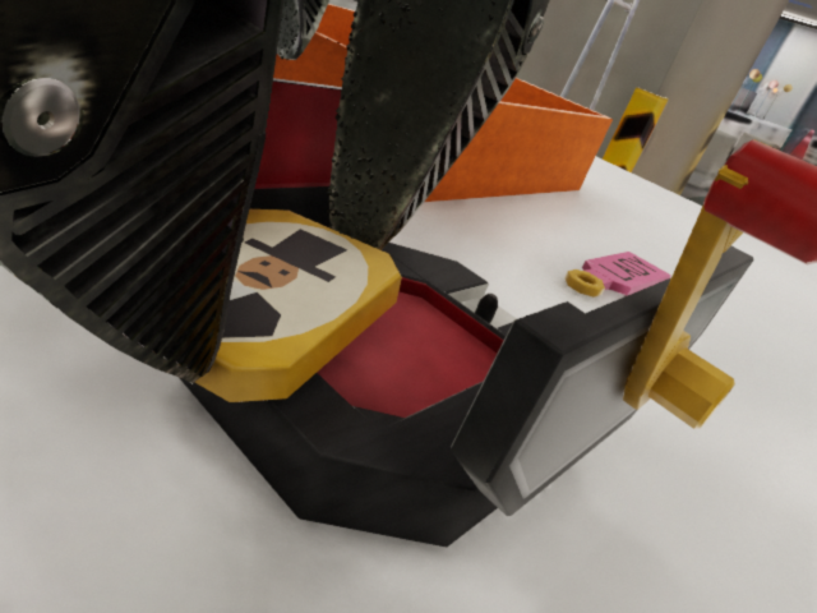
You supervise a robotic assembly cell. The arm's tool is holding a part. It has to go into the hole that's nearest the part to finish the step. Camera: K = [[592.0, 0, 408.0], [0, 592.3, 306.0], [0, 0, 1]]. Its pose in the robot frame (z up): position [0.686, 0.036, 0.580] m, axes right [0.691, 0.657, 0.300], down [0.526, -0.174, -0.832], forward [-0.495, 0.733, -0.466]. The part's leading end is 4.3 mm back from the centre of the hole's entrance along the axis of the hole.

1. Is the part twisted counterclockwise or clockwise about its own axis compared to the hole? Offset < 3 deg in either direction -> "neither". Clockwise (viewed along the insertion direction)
counterclockwise
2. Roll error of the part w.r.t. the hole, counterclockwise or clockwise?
counterclockwise
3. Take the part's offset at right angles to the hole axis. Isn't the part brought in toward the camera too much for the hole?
Yes
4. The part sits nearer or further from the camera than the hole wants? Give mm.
Nearer, 11 mm.
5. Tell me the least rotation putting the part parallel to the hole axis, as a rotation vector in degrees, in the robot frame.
[-8, 2, 0]
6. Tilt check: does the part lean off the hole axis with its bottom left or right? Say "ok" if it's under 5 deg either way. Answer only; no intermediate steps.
right
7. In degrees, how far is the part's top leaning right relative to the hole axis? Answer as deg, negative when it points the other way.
-6
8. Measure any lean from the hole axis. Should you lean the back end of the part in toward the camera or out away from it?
away
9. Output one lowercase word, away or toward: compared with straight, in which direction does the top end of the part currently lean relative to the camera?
toward
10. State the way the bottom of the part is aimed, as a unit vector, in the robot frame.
[0.03, 0.13, -0.99]
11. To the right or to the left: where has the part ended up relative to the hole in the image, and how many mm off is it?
To the left, 27 mm
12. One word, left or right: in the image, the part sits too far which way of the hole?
left
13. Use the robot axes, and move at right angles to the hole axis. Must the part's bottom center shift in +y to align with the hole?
yes
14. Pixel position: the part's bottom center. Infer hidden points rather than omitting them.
[264, 304]
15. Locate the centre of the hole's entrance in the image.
[397, 331]
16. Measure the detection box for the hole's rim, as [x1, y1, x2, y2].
[268, 274, 512, 414]
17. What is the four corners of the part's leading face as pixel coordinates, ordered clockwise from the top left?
[79, 318], [265, 227], [409, 292], [261, 423]
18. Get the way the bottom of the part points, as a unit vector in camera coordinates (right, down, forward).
[-0.19, 0.82, 0.55]
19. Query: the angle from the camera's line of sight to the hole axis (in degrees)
60 deg
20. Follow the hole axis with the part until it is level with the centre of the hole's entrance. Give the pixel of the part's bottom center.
[259, 322]
